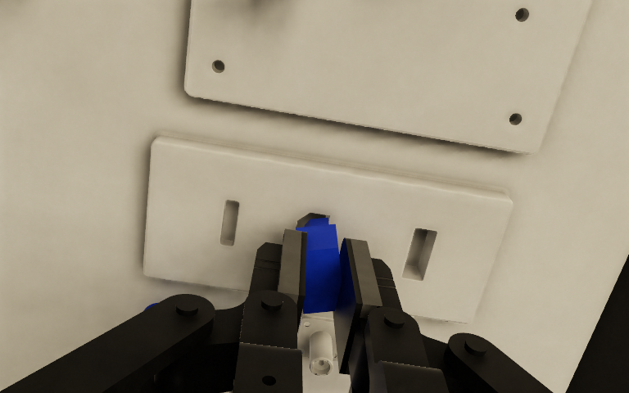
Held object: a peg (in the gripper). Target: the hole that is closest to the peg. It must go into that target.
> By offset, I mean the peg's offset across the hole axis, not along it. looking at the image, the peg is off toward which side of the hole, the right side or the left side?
the right side
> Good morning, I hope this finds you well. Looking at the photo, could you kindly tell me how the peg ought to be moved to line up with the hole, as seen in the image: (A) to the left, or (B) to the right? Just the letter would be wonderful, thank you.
A
